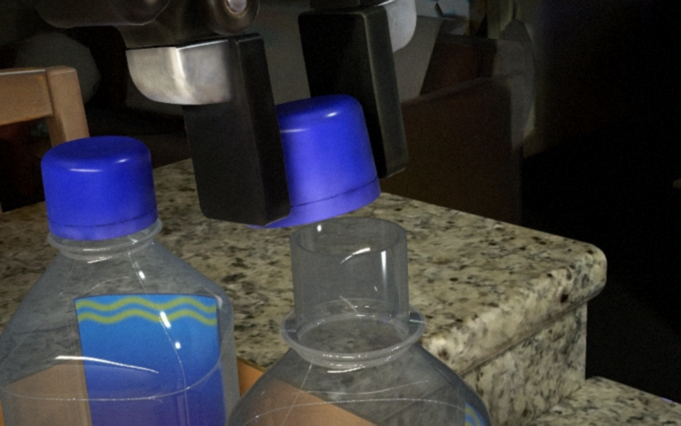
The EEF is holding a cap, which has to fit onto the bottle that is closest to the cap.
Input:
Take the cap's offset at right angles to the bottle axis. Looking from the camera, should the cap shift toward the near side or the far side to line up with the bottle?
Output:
Near side
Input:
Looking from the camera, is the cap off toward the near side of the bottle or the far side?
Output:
Far side
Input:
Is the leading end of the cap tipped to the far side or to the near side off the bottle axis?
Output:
Near side
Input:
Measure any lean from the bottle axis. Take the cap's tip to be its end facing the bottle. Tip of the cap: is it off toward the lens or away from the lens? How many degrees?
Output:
Toward the lens, 7°
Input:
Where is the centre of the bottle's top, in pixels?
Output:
(348, 236)
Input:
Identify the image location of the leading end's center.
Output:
(312, 207)
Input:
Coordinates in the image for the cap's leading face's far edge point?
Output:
(313, 193)
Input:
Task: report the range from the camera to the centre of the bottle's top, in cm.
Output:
22.7 cm
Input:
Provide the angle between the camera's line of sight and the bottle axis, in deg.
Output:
70 deg
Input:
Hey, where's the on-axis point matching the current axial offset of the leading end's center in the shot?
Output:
(347, 211)
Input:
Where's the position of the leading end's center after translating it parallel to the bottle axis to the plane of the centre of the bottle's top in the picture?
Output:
(313, 231)
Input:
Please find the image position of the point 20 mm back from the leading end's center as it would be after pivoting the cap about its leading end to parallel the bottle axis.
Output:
(306, 117)
